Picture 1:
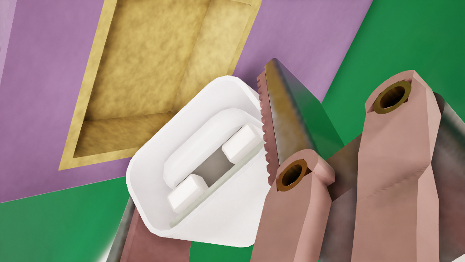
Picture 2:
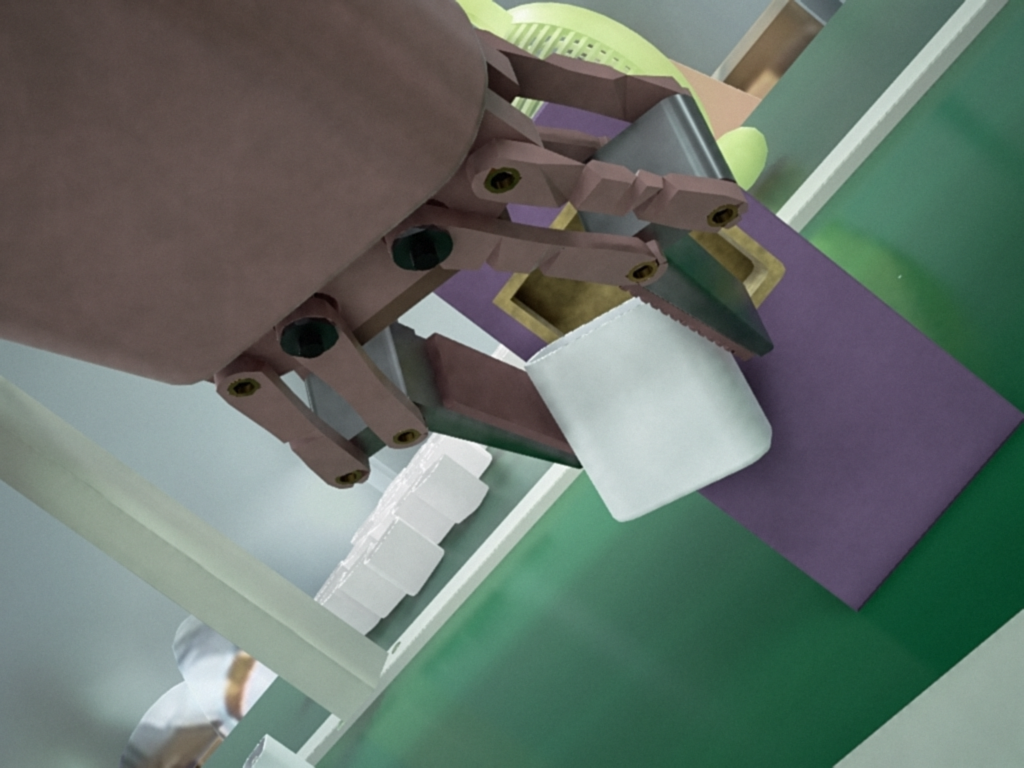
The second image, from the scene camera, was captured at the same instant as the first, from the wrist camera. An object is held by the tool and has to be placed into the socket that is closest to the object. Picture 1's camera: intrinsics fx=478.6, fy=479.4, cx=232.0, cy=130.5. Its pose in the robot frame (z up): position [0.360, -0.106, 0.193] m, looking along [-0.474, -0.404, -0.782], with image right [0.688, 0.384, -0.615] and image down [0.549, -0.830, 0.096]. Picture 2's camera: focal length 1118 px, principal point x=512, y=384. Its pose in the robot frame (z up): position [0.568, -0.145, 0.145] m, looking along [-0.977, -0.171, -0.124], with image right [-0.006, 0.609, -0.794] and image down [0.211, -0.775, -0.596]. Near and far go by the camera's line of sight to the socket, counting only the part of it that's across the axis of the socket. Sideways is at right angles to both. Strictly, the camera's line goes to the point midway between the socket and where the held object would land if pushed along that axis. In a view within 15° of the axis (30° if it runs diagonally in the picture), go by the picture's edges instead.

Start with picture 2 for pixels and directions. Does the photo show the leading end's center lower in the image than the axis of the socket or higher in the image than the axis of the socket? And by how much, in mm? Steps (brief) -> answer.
Leading end at x=657, y=384, socket at x=641, y=284
Gap along the axis ≈ 10.2 mm
Pushed straight in, it lands at x=652, y=377
Its miss has a component of 92.7 px toward the bottom of the picture
Scale that way ≈ 3.75 px/mm
Offset = 92.7 / 3.75 = 24.7 mm
=> lower, 24.7 mm

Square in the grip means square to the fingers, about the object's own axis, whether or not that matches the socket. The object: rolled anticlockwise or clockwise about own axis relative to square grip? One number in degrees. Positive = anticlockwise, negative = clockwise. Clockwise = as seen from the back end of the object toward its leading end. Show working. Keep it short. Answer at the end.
Across its leading end, its midline runs from x=614, y=308 to x=700, y=459
Square in the fingers, that would run from x=606, y=313 to x=708, y=455
So it's rolled about 6° clockwise
=> -6

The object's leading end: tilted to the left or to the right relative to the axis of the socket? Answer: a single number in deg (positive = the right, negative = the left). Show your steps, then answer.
Leading end at x=657, y=384
20 mm back along its center line: x=646, y=404
If it were straight, that would be at x=669, y=400
The difference has a component of 22.1 px to the left
At about 4.16 px/mm, that's 22.1 / 4.16 = 5.3 mm
Its back end leans asin(5.3 / 20) = 15° that way, so its leading end points to the right
=> 15

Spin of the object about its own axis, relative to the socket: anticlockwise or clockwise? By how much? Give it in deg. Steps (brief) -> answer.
Across its leading end, its midline runs from x=614, y=308 to x=700, y=459
Matched to the socket, that would run from x=589, y=328 to x=726, y=440
So it's rolled about 22° clockwise
=> clockwise, 22°

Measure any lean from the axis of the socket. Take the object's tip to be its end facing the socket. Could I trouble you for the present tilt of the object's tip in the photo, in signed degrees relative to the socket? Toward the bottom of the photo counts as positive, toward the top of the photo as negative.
-4°

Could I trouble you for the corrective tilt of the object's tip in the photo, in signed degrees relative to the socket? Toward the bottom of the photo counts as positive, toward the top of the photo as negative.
+4°
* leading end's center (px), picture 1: x=214, y=139
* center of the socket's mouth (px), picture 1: x=170, y=75
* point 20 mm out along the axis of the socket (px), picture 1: x=219, y=111
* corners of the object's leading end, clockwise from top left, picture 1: x=126, y=161, x=219, y=72, x=286, y=122, x=210, y=189
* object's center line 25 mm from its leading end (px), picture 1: x=255, y=201
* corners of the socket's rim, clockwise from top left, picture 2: x=623, y=150, x=772, y=269, x=657, y=412, x=509, y=299
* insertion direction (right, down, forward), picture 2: [-0.01, -0.19, 0.98]
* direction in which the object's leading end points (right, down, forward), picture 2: [0.26, -0.24, 0.94]
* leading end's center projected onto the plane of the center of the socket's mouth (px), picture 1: x=192, y=122

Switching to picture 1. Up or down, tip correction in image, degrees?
Down 16°

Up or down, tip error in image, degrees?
Up 16°
